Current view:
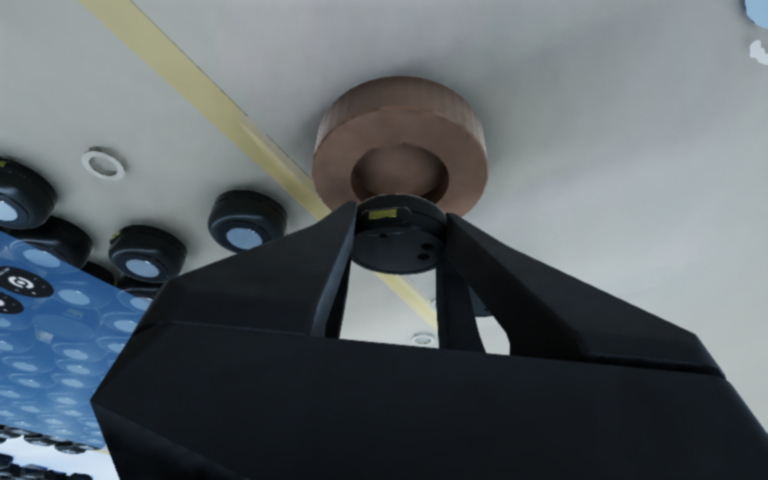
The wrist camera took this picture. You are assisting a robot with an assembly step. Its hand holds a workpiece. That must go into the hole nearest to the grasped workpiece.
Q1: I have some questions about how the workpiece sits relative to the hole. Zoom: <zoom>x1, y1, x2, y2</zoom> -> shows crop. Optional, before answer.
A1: <zoom>260, 100, 460, 300</zoom>
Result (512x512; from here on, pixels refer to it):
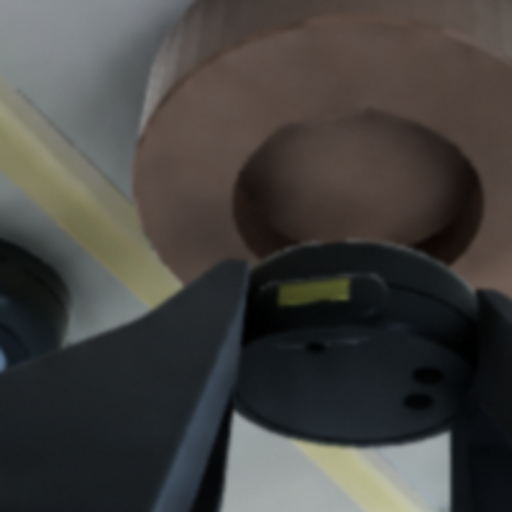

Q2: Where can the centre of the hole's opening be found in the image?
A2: (356, 209)

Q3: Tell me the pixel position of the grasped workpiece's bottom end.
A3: (354, 294)

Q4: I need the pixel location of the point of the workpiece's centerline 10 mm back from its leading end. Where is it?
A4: (350, 371)

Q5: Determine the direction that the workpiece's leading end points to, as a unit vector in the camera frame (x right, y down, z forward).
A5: [0.06, -0.87, 0.48]

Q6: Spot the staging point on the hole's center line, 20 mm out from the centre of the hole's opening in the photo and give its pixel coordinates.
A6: (355, 333)

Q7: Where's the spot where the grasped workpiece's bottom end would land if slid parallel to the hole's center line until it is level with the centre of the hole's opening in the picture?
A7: (356, 196)

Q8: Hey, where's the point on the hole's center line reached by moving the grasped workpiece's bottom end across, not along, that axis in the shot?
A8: (355, 307)

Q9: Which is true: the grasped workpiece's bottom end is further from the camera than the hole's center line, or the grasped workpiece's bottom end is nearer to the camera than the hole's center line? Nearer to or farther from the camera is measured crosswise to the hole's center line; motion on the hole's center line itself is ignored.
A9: Nearer

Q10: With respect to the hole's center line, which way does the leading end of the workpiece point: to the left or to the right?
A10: Right

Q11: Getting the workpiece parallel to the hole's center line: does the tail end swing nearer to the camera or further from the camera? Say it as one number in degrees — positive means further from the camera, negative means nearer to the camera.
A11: -9
